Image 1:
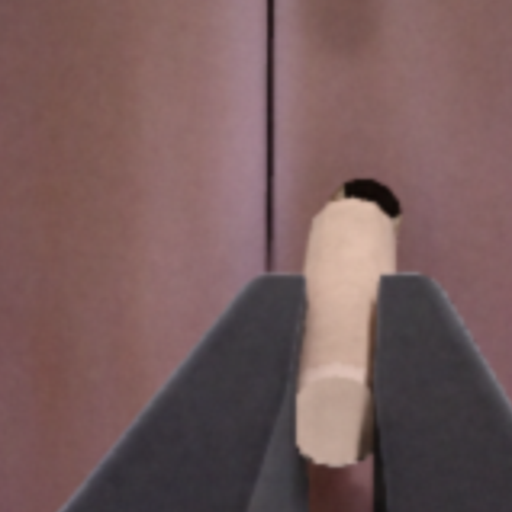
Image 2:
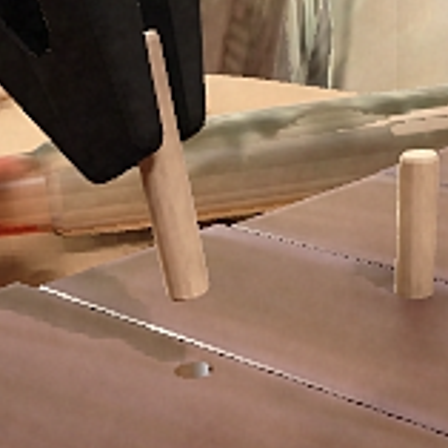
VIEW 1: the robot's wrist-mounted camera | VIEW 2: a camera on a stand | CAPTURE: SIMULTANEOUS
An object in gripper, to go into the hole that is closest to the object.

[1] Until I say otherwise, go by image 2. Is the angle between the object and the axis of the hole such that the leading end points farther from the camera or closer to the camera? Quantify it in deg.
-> Closer, 2°
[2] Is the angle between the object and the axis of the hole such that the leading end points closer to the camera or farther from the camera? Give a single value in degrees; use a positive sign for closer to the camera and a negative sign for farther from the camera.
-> 2
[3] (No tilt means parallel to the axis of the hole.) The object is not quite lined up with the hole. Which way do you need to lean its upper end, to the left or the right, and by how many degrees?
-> To the right, 7°
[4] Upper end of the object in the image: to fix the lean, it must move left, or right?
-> right
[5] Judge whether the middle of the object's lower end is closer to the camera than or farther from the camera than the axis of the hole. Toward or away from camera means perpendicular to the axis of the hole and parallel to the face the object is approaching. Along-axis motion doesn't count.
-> Closer
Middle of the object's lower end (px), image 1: (352, 236)
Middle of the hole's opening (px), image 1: (362, 217)
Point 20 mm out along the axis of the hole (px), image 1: (330, 279)
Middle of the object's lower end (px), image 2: (189, 294)
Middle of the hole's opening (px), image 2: (193, 370)
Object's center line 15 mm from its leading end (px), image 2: (163, 173)
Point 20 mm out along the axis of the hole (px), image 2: (181, 216)
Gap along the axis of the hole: 10.5 mm
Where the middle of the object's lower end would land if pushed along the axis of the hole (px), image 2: (195, 372)
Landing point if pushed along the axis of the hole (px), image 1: (367, 206)
